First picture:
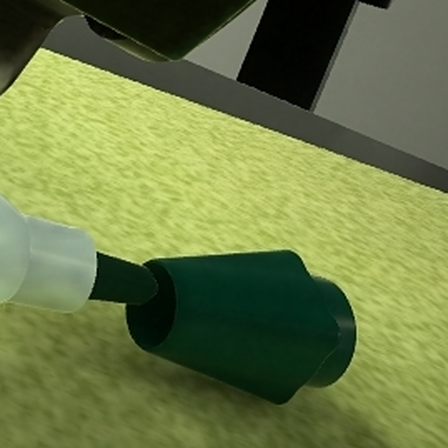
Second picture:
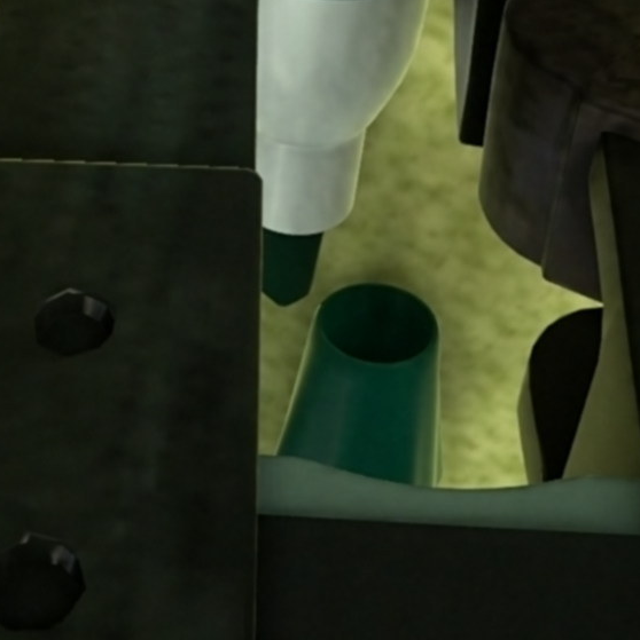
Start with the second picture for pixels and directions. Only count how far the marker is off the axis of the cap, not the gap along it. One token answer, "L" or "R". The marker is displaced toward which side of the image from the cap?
L

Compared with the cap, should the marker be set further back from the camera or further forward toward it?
Further back

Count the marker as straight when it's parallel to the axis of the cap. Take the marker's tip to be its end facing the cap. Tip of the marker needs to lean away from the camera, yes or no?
No
